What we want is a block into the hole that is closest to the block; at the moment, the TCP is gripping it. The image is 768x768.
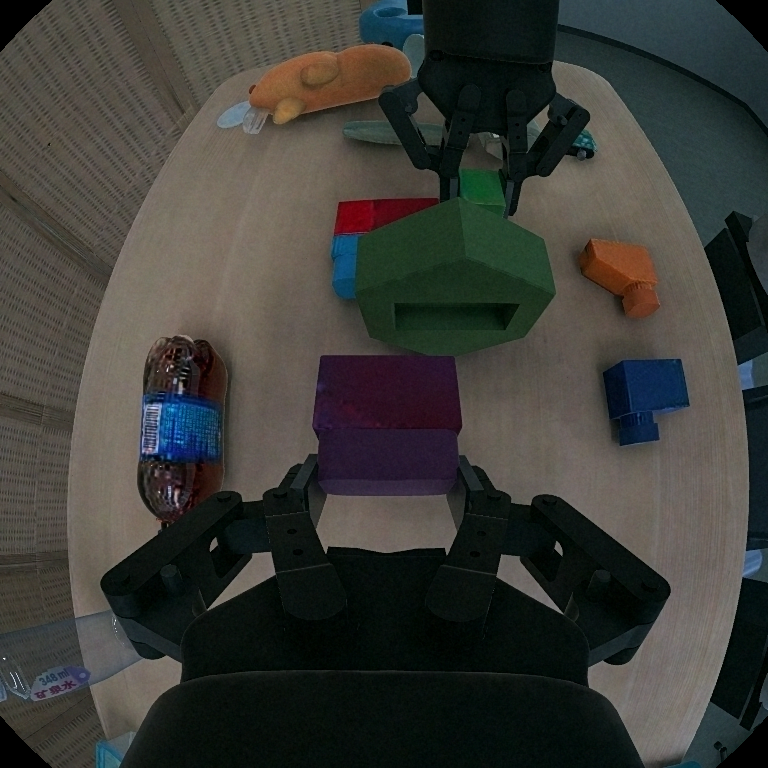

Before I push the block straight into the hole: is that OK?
No. Swing the block's rear end 3° to the left and 16° further from the camera, pivoting on its leading end. Roll it 5° anticlockwise, as seen from its rear end. Move the block 34.3 mm to the right and 4.9 mm further from the camera. Then guide it straight in.
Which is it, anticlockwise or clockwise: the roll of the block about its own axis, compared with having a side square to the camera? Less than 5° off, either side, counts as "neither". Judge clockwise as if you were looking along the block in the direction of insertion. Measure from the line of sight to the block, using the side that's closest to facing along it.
neither
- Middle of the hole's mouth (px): x=453, y=317
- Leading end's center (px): x=387, y=372
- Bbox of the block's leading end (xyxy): [320, 354, 454, 388]
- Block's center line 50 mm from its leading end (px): x=387, y=471
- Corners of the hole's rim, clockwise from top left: x=390, y=303, x=520, y=303, x=505, y=330, x=394, y=330
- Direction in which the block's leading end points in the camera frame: [0.00, -0.86, 0.51]
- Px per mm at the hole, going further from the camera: 0.8
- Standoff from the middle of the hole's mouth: 31.6 mm
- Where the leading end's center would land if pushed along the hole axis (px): x=388, y=314
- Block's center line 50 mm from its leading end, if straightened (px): x=385, y=475
